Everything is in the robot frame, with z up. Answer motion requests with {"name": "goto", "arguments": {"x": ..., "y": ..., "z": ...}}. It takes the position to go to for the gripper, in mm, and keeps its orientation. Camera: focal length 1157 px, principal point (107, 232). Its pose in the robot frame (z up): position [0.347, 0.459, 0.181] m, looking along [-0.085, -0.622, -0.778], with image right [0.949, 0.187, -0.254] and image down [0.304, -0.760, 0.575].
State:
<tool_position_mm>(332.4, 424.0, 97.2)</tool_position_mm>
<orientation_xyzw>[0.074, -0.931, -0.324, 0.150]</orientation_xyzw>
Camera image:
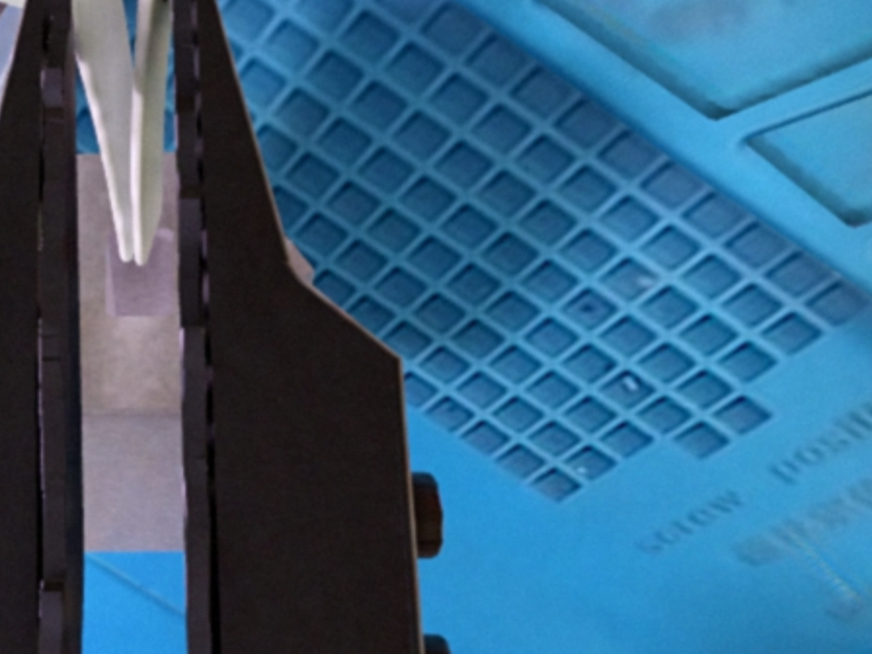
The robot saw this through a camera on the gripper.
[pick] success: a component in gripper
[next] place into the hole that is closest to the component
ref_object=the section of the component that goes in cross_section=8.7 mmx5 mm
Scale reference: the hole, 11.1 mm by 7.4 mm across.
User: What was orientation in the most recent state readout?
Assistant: [0.074, -0.931, -0.324, 0.150]
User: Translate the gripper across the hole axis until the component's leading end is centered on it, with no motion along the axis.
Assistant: {"name": "goto", "arguments": {"x": 333.1, "y": 422.9, "z": 100.2}}
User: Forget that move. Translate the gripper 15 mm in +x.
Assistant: {"name": "goto", "arguments": {"x": 347.4, "y": 424.0, "z": 97.2}}
